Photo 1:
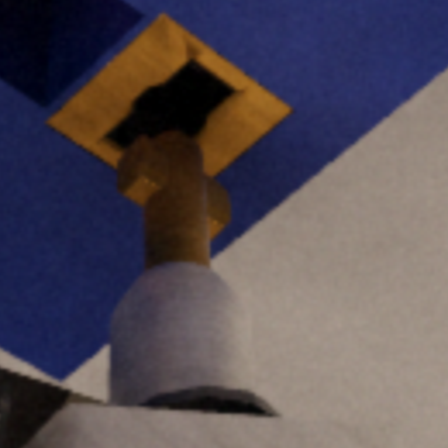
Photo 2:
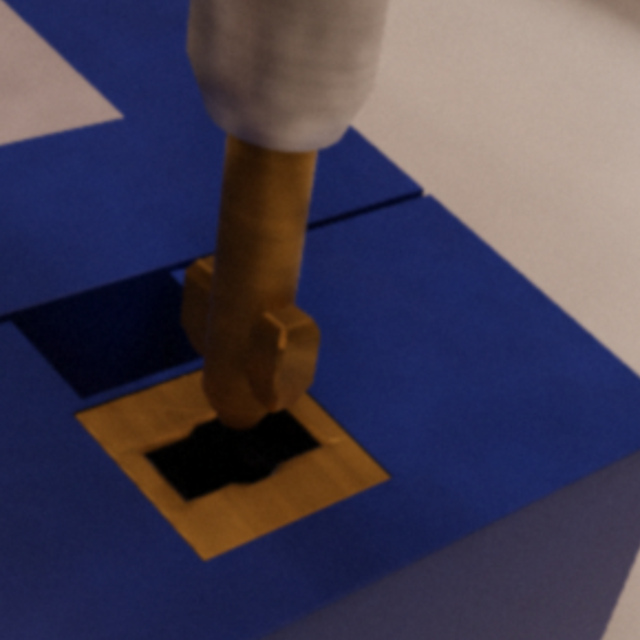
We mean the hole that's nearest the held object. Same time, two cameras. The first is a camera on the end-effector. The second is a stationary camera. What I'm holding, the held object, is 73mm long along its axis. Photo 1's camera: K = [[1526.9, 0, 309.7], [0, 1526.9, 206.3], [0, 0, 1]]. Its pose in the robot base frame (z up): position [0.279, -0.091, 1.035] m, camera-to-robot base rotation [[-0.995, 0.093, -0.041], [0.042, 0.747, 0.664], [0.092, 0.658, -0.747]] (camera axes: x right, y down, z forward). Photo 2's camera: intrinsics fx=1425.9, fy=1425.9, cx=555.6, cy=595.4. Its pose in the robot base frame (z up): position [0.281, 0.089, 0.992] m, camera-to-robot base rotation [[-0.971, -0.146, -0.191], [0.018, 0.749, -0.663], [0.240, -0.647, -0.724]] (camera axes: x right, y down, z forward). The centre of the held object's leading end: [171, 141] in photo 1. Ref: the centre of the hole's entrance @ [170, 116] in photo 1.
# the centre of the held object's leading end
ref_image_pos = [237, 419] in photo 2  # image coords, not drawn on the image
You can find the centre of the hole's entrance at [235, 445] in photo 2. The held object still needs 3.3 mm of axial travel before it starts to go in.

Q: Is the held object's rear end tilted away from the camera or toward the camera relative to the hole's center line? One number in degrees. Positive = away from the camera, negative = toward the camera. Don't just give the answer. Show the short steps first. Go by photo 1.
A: If it were straight, the held object would be seen about 39° from end-on
It's seen about 34° from end-on
Its rear end leans 39 - 34 = 5° toward the camera, so its leading end points away from the camera
=> -5
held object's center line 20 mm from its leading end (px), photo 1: [177, 264]
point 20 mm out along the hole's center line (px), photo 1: [175, 250]
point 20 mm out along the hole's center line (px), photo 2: [257, 237]
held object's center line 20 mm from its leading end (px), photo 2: [266, 188]
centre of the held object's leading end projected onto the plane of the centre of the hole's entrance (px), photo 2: [234, 450]
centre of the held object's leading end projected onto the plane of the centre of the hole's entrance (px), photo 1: [171, 120]

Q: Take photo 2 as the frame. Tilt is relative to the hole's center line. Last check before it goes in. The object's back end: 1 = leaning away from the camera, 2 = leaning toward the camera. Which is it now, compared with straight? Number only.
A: 1
